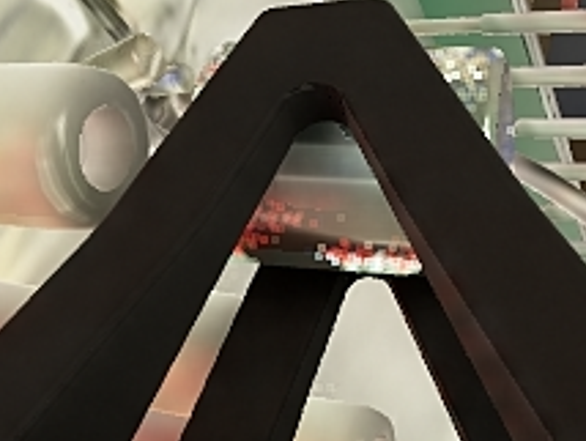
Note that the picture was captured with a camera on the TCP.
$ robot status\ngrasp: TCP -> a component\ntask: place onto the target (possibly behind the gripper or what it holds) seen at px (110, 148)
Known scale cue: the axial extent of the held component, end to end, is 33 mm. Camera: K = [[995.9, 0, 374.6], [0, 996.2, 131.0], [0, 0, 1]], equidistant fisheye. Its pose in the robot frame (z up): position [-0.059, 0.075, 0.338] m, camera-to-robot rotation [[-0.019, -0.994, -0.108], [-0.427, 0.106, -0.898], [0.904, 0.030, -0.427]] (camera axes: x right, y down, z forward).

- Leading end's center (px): [227, 151]
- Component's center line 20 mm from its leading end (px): [395, 159]
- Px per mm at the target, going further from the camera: 5.3
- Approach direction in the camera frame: [-0.90, -0.03, 0.43]
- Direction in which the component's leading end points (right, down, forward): [-0.98, -0.04, 0.20]
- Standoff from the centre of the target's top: 13.3 mm
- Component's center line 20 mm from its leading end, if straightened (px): [382, 159]
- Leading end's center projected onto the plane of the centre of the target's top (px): [138, 147]
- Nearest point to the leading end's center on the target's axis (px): [200, 153]
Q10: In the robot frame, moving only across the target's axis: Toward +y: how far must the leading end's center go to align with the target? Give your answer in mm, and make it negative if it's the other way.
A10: 5.4
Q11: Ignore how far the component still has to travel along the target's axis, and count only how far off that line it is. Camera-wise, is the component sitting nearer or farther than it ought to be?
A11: farther
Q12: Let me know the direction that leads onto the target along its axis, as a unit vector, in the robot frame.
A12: [0.00, 0.00, -1.00]
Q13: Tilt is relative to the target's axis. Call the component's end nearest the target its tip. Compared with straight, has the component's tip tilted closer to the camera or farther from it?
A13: Closer to the camera.
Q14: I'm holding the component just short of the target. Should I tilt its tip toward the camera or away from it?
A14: Away from the camera.
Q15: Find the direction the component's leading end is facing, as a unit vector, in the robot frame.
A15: [0.03, 0.23, -0.97]
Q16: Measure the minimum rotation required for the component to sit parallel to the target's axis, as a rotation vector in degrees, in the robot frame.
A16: [-13, 2, 0]
